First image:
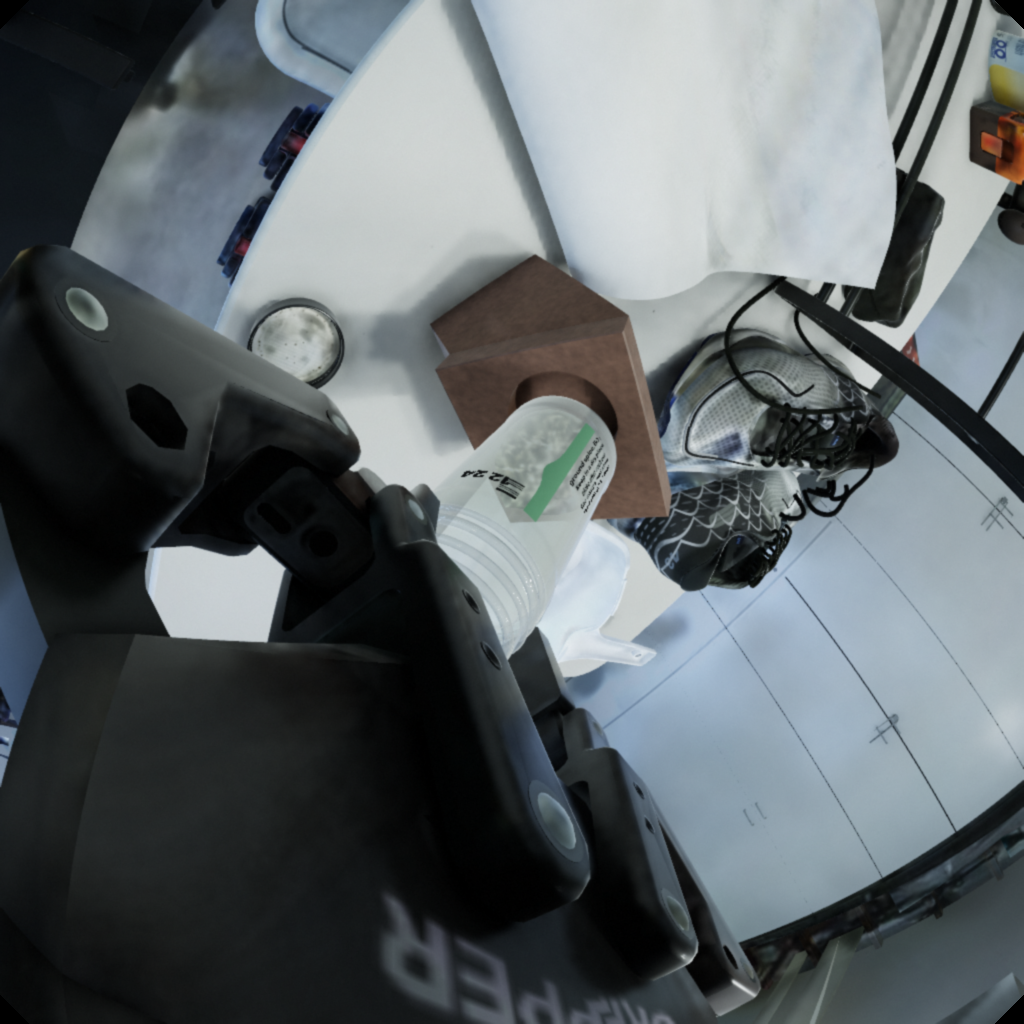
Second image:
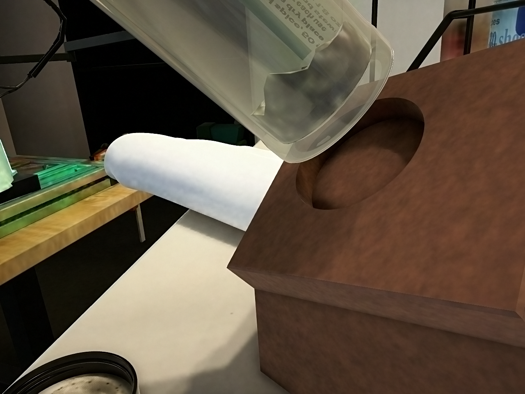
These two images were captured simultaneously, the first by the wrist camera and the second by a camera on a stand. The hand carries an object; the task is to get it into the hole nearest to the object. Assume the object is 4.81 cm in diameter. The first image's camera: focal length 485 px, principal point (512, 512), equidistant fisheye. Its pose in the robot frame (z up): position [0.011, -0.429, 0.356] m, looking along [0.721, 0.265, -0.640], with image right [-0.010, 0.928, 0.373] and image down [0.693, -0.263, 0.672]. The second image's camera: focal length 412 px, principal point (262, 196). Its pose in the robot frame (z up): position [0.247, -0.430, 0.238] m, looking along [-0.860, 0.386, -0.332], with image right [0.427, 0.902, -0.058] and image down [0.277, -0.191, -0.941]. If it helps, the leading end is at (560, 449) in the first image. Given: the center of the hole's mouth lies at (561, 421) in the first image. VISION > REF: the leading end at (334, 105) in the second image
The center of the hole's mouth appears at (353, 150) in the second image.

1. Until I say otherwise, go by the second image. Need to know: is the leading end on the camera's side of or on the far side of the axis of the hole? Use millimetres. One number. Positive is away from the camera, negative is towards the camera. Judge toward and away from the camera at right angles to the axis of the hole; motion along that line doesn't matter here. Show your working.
The second image: leading end at (334, 105), hole at (353, 150)
The first image: leading end at (560, 449), hole at (561, 421)
Let g be the gap along the axis, d the offset away from the second image's camera, and s the offset to the right in the second image
s ≈ 4.2 mm
In the second image it looks 15.2 mm out along the axis: 0.83 g + 0.56 d - 0.01 s = 15.2
In the first image it looks 10.8 mm out along the axis: 0.6 g - 0.8 d + 0.09 s = 10.8
Solving: g = 18.0 mm, d = 0.5 mm
Final answer: +0.5
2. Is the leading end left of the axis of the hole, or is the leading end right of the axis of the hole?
right
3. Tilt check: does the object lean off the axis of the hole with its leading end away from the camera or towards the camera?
towards
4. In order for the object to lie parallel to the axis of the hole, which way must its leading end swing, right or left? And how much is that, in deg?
8° left
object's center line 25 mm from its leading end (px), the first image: (538, 478)
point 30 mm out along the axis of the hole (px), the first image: (542, 463)
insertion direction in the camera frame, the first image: [0.32, -0.68, 0.66]
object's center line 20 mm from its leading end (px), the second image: (289, 63)
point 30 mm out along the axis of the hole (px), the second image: (303, 88)
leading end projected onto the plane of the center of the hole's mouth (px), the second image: (363, 142)
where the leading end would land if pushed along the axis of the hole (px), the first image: (570, 425)
